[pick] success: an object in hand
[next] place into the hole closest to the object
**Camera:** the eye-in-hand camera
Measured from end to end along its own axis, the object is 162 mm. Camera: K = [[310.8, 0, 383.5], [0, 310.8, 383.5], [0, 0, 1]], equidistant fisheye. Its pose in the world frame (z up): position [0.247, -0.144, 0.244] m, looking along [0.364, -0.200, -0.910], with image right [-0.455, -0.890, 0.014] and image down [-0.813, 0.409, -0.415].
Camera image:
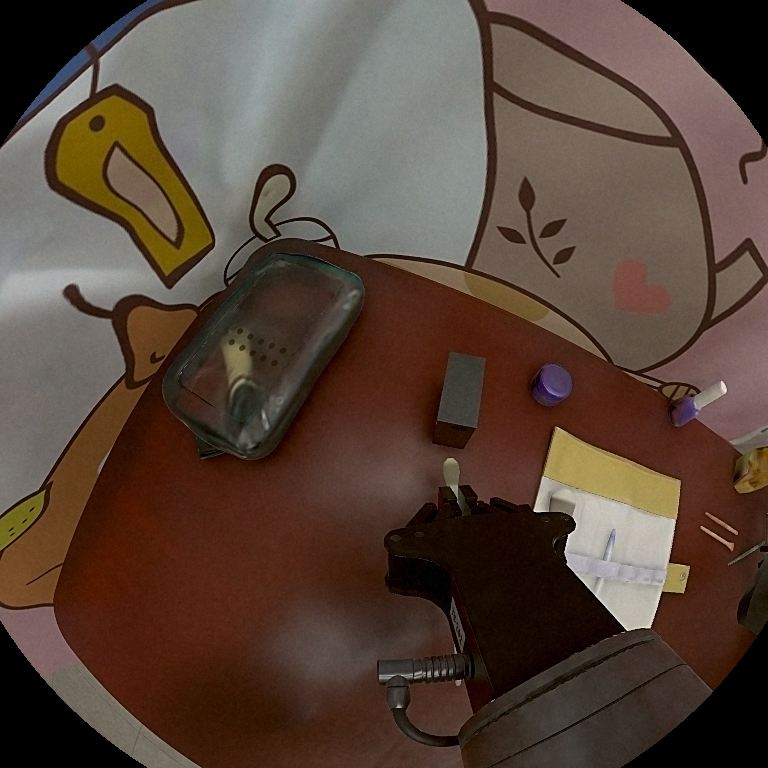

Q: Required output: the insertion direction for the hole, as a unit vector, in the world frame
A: [0.75, -0.66, 0.00]
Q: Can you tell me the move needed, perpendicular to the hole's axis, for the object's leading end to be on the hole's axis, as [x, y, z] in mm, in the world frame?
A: [-0.6, -0.7, 4.1]
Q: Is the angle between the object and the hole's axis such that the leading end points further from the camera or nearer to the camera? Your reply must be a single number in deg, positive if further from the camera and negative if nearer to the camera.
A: -4
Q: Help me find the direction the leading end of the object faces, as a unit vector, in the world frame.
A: [0.91, -0.42, 0.02]
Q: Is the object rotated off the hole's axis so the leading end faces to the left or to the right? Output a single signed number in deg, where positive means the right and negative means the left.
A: -16
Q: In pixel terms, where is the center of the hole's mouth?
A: [458, 428]
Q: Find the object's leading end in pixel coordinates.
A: [450, 458]
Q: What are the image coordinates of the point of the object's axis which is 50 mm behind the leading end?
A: [455, 535]
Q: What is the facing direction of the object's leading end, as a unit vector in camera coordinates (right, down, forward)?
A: [-0.03, -0.92, 0.39]
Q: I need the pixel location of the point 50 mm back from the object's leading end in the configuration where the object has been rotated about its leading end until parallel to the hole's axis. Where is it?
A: [433, 534]
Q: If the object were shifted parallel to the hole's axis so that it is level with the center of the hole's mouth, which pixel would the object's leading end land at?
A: [455, 429]
